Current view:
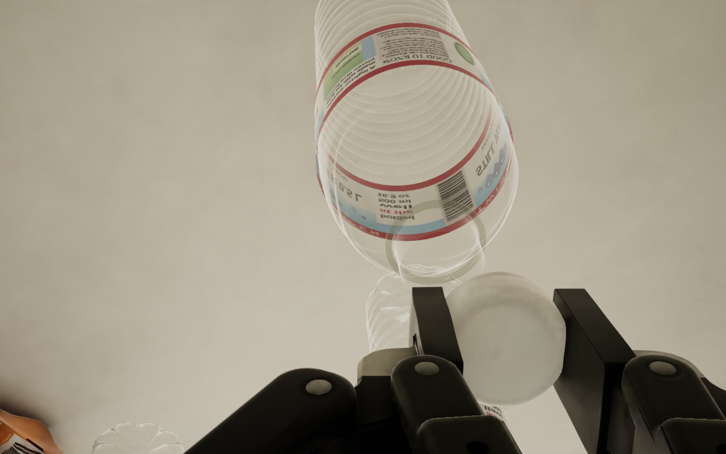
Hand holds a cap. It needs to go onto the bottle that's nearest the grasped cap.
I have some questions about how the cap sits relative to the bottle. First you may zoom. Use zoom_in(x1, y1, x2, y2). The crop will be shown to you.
zoom_in(350, 120, 630, 400)
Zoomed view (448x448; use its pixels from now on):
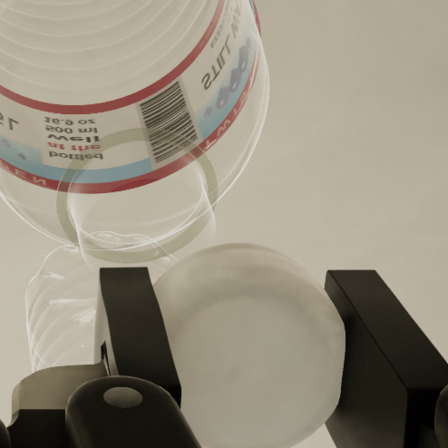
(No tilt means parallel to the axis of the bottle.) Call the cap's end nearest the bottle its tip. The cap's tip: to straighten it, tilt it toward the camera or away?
Toward, by 20°.
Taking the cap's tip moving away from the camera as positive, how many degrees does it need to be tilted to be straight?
-20°
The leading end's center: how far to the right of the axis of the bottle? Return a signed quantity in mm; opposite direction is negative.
7.7
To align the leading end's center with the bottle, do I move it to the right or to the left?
Left
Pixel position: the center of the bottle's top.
[147, 235]
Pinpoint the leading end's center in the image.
[233, 336]
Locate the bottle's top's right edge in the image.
[214, 214]
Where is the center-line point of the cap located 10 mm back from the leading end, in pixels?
[247, 364]
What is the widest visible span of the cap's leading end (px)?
201 px
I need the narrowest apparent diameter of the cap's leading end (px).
184 px
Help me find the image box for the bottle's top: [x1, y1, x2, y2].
[79, 178, 215, 288]
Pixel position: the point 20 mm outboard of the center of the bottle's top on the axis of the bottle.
[170, 315]
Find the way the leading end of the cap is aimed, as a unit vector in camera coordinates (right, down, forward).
[-0.01, -0.24, 0.97]
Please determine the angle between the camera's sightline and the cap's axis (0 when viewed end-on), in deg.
24°
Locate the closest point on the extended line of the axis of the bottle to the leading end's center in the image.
[181, 352]
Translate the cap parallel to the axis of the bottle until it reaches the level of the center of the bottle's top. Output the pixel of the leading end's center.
[193, 220]
